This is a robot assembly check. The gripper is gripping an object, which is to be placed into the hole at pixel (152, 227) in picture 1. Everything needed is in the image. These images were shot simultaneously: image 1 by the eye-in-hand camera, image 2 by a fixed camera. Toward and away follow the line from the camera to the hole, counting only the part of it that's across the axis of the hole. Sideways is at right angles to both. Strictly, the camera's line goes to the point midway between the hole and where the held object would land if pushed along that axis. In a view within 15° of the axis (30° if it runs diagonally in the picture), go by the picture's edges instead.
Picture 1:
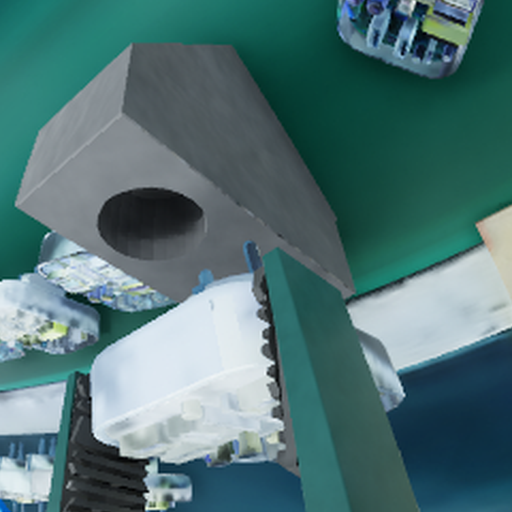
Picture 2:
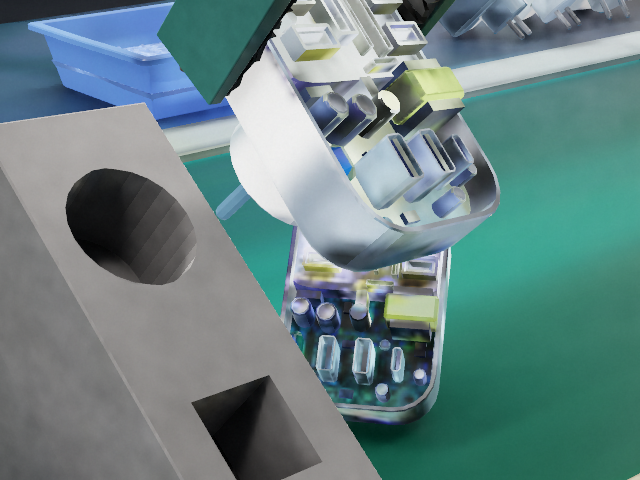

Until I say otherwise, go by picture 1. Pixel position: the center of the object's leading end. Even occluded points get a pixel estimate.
(226, 257)

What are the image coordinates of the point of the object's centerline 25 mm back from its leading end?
(241, 321)

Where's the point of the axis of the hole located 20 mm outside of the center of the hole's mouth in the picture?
(150, 271)

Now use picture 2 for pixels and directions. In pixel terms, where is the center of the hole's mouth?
(132, 225)

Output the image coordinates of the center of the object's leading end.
(244, 211)

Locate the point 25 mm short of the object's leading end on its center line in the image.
(295, 161)

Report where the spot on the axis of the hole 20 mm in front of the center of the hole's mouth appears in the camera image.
(162, 182)

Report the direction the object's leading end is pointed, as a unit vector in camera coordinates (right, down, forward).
[-0.59, 0.52, 0.62]

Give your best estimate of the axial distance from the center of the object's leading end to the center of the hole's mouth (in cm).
1.85

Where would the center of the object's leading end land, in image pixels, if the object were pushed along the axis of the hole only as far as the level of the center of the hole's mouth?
(214, 249)

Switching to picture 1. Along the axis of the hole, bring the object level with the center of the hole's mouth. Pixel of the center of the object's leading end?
(222, 216)

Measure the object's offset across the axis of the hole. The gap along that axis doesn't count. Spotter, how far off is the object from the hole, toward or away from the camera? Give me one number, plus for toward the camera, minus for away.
+4.8 mm

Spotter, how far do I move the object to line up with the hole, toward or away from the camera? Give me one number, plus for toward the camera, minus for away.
-4.8 mm

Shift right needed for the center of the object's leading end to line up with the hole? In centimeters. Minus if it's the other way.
-2.52

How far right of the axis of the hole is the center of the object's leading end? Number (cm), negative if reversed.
2.52

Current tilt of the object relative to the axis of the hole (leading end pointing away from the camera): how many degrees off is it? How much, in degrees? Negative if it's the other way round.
-1

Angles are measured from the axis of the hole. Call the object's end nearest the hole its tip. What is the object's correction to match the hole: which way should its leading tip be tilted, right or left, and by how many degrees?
Right, 6 degrees

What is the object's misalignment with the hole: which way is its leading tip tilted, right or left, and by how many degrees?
Left, 6 degrees

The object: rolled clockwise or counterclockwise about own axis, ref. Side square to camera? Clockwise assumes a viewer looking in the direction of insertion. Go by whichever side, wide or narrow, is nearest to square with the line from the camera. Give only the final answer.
Counterclockwise
